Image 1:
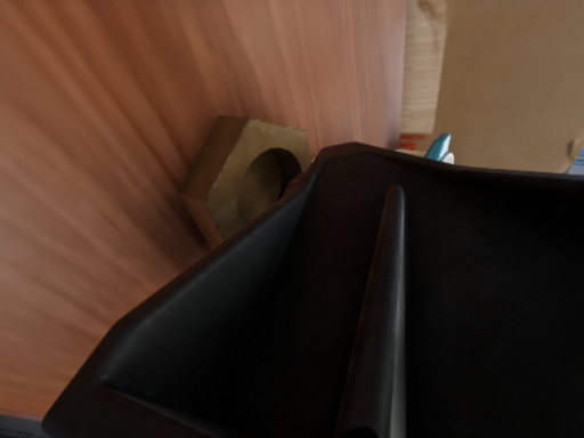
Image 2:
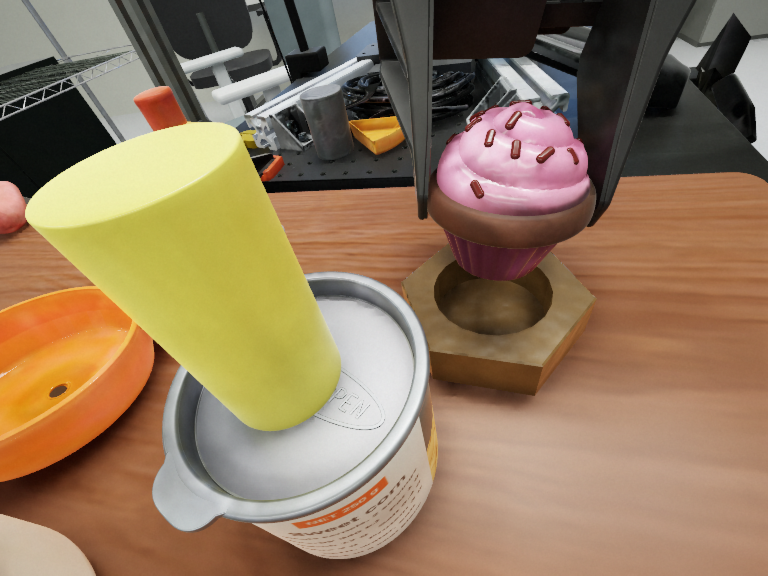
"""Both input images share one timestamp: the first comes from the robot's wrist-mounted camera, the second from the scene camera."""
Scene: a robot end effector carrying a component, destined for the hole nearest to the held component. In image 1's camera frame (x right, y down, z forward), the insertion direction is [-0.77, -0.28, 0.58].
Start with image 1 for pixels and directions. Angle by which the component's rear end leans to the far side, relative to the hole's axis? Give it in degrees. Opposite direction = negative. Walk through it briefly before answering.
Leading end at [303, 204]
10 mm back along its center line: [320, 209]
If it were straight, that would be at [322, 209]
The difference has a component of 1.5 px to the near side
At about 1.18 px/mm, that's 1.5 / 1.18 = 1.3 mm
Its rear end leans asin(1.3 / 10) = 7° that way, so its leading end points to the far side
Answer: -7
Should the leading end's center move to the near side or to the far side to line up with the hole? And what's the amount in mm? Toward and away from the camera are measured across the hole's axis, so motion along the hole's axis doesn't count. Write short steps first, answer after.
Image 1: leading end at [303, 204], hole at [274, 196]
Image 2: leading end at [494, 256], hole at [490, 288]
Let g be the gap along the axis, d the offset away from image 1's camera, and s the offset downward in image 1
s ≈ -0.4 mm
In image 1 it looks 13.2 mm out along the axis: 0.76 g + 0.65 d = 13.2
In image 2 it looks 11.9 mm out along the axis: 0.69 g - 0.49 d + 0.53 s = 11.9
Solving: g = 17.5 mm, d = -0.1 mm
Answer: far side, 0.1 mm
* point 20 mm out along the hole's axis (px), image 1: [307, 206]
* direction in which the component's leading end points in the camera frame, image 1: [-0.68, -0.27, 0.68]
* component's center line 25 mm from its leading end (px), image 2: [506, 193]
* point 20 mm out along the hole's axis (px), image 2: [493, 251]
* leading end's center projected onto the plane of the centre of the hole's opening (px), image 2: [491, 289]
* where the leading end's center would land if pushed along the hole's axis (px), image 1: [274, 195]
